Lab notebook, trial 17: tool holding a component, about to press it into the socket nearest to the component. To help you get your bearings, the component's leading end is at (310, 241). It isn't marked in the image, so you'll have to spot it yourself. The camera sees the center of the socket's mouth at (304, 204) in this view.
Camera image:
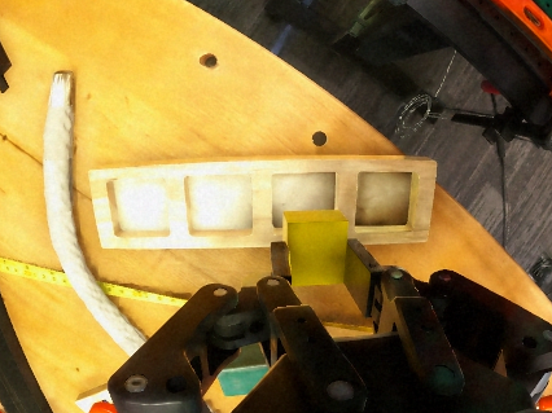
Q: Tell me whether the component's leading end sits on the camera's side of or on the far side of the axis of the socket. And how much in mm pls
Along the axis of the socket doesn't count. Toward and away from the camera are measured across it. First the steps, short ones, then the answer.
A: Leading end at (310, 241), socket at (304, 204)
Gap along the axis ≈ 36.1 mm
Pushed straight in, it lands at (304, 217)
Its miss has a component of 12.2 px away from the camera
Scale that way ≈ 1.61 px/mm
Offset = 12.2 / 1.61 = 7.6 mm
Answer: far side, 7.6 mm
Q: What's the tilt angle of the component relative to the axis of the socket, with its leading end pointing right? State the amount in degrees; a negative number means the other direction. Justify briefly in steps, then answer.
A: Leading end at (310, 241)
10 mm back along its center line: (314, 249)
If it were straight, that would be at (313, 249)
The difference has a component of 1.6 px right
At about 2.12 px/mm, that's 1.6 / 2.12 = 0.8 mm
Its tail end leans asin(0.8 / 10) = 5° that way, so its leading end points left
Answer: -5
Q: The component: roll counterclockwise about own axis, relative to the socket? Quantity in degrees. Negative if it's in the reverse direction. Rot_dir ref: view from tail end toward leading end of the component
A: -1
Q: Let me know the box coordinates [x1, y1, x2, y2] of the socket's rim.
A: [270, 171, 338, 235]
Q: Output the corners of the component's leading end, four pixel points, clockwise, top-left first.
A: (282, 210), (339, 209), (336, 268), (282, 271)
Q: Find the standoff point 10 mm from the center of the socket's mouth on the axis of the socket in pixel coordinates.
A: (306, 209)
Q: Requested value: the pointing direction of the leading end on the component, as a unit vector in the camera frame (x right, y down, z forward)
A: [-0.04, -0.32, 0.95]
